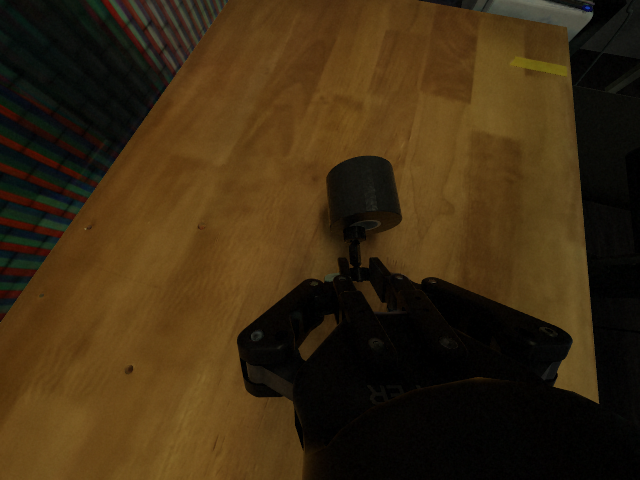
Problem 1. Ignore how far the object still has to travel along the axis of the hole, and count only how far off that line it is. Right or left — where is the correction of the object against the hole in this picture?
Right

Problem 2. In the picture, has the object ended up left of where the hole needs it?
Yes

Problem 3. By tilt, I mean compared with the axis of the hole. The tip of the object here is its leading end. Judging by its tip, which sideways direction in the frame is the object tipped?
Right

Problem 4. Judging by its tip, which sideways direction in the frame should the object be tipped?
Left

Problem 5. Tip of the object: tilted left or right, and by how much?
Right by 1.8°
